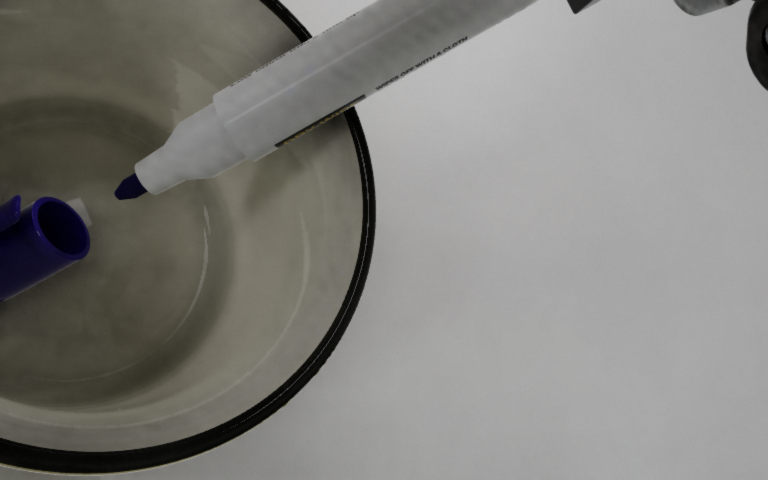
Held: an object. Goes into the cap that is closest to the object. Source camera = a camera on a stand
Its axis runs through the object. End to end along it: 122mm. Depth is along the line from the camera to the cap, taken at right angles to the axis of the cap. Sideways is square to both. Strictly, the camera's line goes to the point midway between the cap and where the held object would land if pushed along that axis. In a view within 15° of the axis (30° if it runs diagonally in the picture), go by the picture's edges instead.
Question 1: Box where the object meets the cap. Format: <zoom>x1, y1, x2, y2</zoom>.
<zoom>0, 40, 310, 350</zoom>
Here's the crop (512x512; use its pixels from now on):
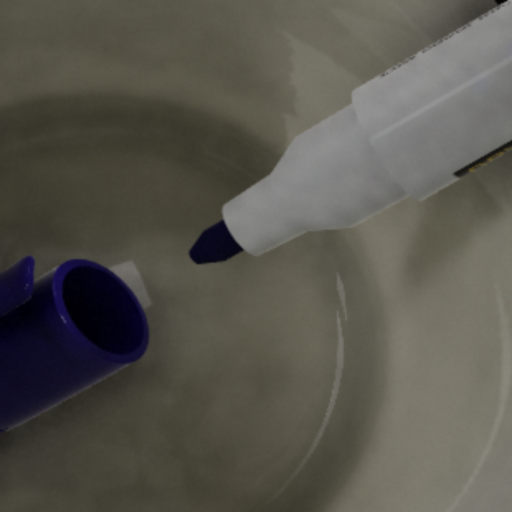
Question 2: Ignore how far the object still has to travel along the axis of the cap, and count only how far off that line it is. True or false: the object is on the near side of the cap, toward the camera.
True
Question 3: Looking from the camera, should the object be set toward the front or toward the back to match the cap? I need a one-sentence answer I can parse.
It should be set toward the back.
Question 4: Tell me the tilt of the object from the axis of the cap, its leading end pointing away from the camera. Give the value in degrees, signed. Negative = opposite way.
-7
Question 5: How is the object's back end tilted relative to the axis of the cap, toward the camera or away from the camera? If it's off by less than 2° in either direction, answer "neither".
Away
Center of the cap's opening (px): [104, 310]
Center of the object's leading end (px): [191, 259]
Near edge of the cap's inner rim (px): [76, 326]
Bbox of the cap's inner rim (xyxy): [62, 266, 143, 354]
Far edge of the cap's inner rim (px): [130, 295]
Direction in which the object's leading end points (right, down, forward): [-0.88, 0.47, 0.11]
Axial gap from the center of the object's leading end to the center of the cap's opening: 0.0197 m
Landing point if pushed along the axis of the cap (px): [70, 329]
